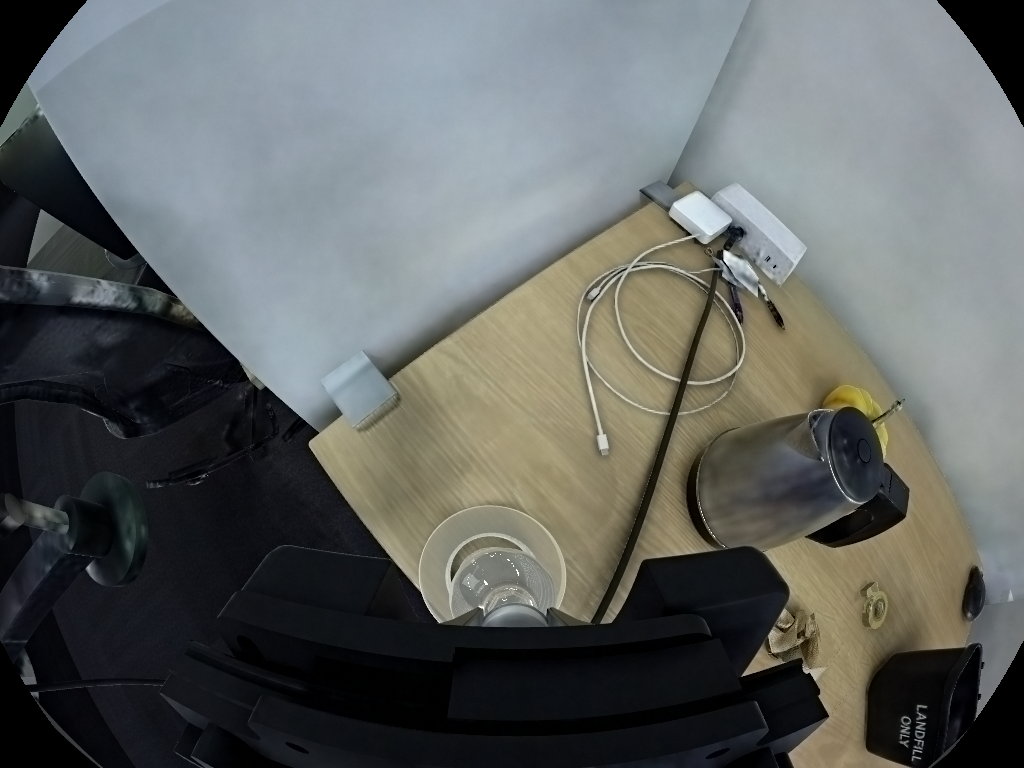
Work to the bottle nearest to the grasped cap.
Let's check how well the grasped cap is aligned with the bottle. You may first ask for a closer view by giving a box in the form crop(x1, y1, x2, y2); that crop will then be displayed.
crop(450, 570, 580, 700)
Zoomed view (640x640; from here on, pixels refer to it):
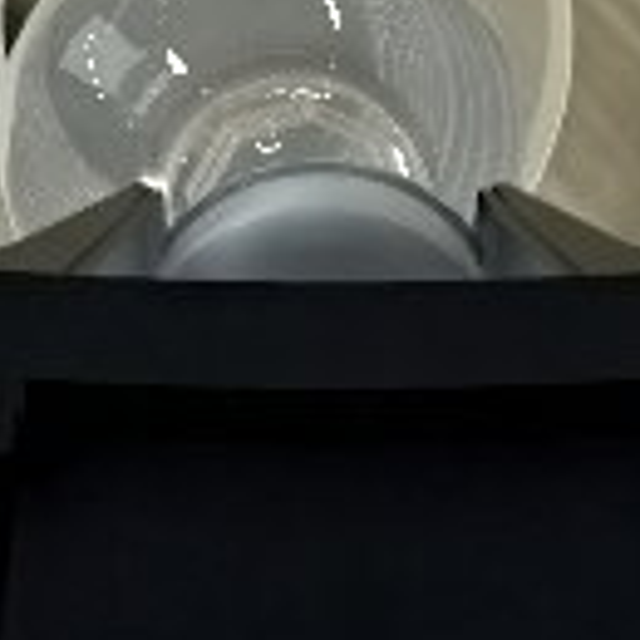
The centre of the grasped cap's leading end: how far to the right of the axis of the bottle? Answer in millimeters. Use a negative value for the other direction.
-2.0
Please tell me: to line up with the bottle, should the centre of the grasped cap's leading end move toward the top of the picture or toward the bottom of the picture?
Up
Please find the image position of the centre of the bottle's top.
[303, 214]
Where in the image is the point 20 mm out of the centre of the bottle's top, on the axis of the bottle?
[326, 252]
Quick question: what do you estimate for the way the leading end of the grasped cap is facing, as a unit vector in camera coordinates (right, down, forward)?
[0.01, 0.31, 0.95]
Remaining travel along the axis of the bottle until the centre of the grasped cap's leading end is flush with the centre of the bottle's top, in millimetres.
Hard to tell when looking along the axis: probably 25 to 45 mm. A look from the side would help.
